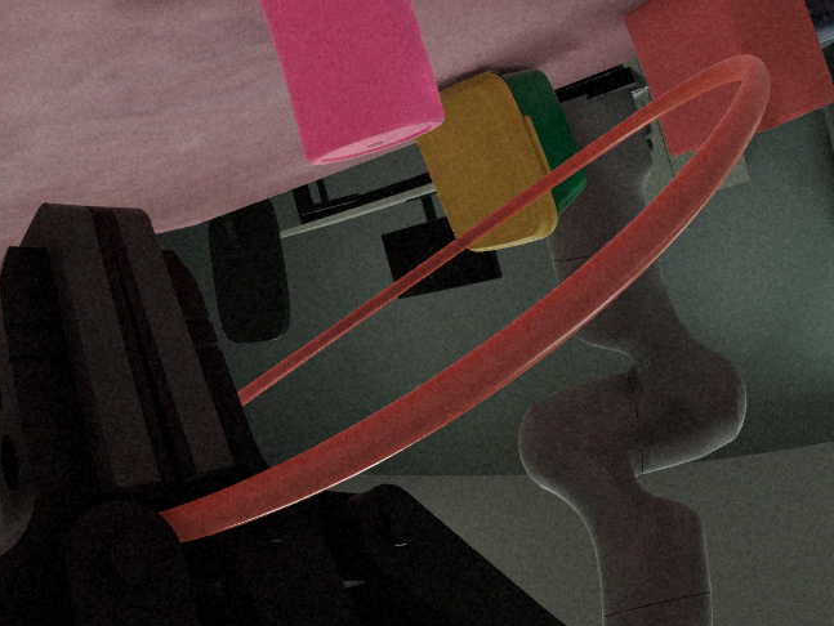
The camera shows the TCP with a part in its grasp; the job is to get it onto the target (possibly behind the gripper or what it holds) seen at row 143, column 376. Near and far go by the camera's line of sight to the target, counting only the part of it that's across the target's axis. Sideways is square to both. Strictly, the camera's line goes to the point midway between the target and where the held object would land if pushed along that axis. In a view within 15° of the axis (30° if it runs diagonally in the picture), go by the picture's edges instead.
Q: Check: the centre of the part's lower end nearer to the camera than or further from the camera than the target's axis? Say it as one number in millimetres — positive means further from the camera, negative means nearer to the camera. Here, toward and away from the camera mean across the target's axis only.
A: 0.1
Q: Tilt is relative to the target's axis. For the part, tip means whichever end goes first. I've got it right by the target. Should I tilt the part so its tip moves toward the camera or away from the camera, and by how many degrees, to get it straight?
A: Tip toward the camera, 1.7°
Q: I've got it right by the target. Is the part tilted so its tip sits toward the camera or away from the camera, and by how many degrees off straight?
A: Tip away from the camera, 1.7°
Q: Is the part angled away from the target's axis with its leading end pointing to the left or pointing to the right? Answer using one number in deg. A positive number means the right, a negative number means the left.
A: -18.9
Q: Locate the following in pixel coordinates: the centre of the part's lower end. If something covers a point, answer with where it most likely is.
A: (420, 290)
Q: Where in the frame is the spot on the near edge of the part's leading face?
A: (434, 383)
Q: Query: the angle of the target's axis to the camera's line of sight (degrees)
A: 83.5
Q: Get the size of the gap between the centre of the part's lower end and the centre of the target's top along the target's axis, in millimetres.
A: 28.8
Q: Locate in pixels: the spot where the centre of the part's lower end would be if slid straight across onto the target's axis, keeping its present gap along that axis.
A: (419, 291)
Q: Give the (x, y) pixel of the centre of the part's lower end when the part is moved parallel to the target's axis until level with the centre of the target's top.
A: (377, 143)
